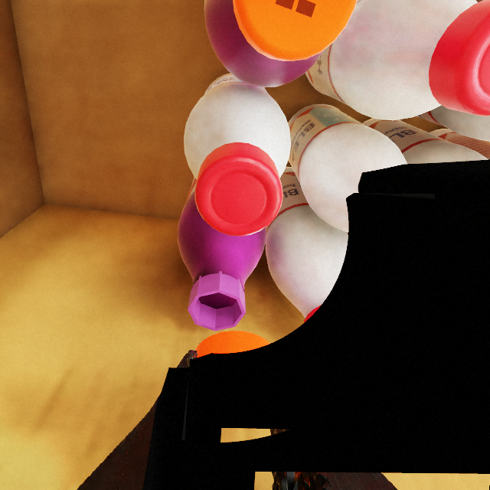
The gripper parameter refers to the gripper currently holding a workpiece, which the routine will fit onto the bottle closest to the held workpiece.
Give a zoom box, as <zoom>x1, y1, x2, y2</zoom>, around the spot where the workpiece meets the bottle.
<zoom>140, 240, 310, 410</zoom>
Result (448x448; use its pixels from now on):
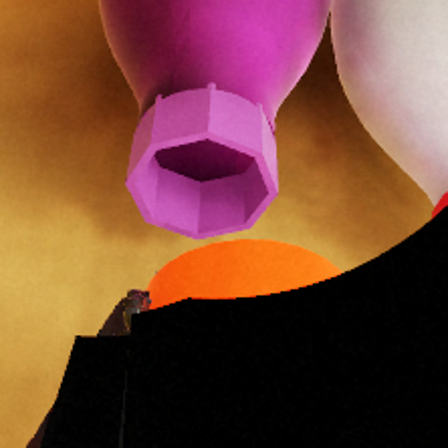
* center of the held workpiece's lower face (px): (249, 310)
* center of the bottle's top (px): (202, 188)
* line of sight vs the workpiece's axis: 54°
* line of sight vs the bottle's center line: 46°
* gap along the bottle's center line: 22.2 mm
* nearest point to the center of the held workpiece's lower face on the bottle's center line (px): (194, 304)
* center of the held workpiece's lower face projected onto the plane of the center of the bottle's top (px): (249, 194)
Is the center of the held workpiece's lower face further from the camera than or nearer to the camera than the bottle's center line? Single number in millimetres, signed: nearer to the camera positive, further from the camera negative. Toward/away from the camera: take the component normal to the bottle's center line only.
-1.2
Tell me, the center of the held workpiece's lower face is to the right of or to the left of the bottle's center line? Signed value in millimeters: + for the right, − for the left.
7.8
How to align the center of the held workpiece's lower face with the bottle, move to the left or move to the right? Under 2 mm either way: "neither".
left
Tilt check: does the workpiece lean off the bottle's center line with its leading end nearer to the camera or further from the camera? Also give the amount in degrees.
1° nearer
